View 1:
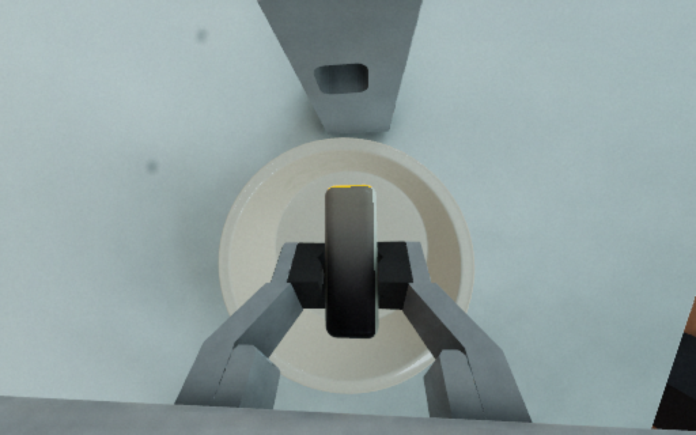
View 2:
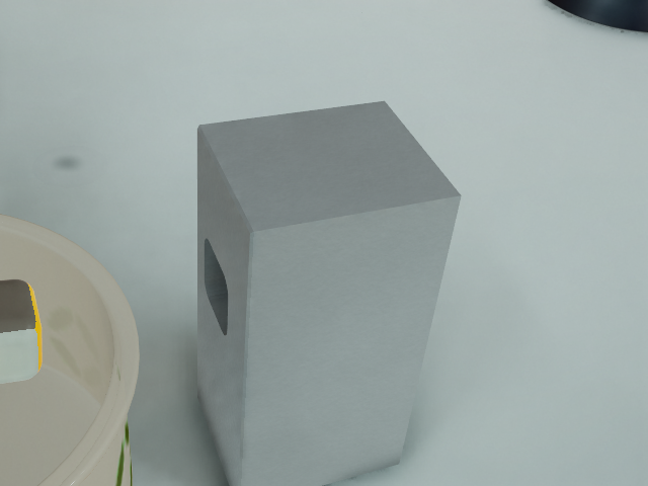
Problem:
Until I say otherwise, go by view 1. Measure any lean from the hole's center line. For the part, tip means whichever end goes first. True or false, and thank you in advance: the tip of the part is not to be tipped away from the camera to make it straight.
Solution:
True

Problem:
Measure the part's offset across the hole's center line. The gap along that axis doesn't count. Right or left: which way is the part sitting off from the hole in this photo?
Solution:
right

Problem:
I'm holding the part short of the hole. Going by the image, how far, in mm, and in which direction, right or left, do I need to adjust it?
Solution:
2.5 mm, left

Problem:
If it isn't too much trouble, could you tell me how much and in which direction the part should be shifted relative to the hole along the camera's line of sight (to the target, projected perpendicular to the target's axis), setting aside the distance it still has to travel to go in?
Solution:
0.9 mm away from the camera
